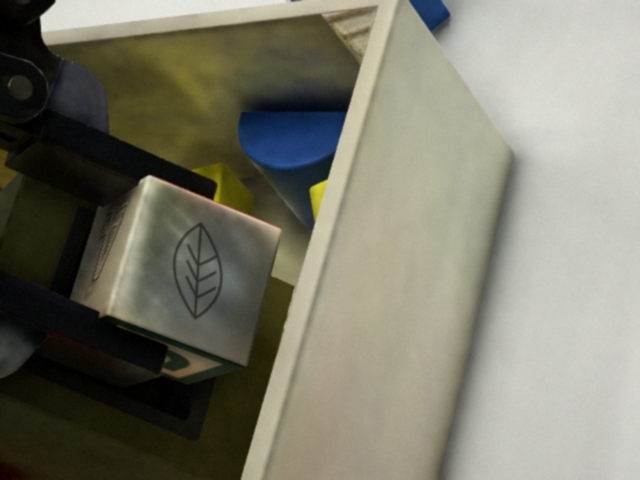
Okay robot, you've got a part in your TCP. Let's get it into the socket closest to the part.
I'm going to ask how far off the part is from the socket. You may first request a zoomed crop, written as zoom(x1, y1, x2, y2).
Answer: zoom(0, 100, 380, 480)
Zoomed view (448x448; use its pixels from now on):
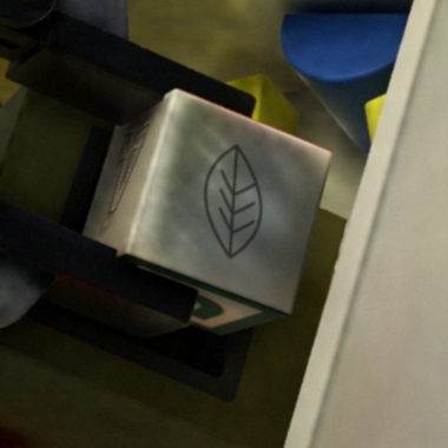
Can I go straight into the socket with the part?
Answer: No. Swing the part's back end 9 degrees up in the image, pivoting on its leading end. Twist it 4 degrees clockwise, as seen from its back end. Move the part 1.8 mm right and 3.6 mm down in the image. Then guide it straight in.
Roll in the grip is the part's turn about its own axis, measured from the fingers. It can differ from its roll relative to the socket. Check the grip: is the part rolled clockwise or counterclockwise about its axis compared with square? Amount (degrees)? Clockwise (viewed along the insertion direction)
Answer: counterclockwise, 1 degree
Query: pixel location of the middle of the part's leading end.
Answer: x=168, y=230
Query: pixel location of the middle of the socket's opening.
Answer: x=162, y=262
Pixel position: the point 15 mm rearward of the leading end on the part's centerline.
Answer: x=201, y=216
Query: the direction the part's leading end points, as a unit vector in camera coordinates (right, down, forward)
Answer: [-0.46, 0.19, 0.87]
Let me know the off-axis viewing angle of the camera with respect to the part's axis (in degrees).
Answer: 24 degrees
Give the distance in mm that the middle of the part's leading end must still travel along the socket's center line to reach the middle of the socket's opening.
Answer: 6.6 mm
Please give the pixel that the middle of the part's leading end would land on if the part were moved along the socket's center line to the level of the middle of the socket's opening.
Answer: x=153, y=241
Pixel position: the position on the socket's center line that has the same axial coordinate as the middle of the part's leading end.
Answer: x=176, y=251
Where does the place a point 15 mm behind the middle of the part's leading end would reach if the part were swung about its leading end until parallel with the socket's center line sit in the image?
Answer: x=202, y=203
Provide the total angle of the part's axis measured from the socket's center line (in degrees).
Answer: 9 degrees
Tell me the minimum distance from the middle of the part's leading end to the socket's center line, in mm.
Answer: 4.0 mm
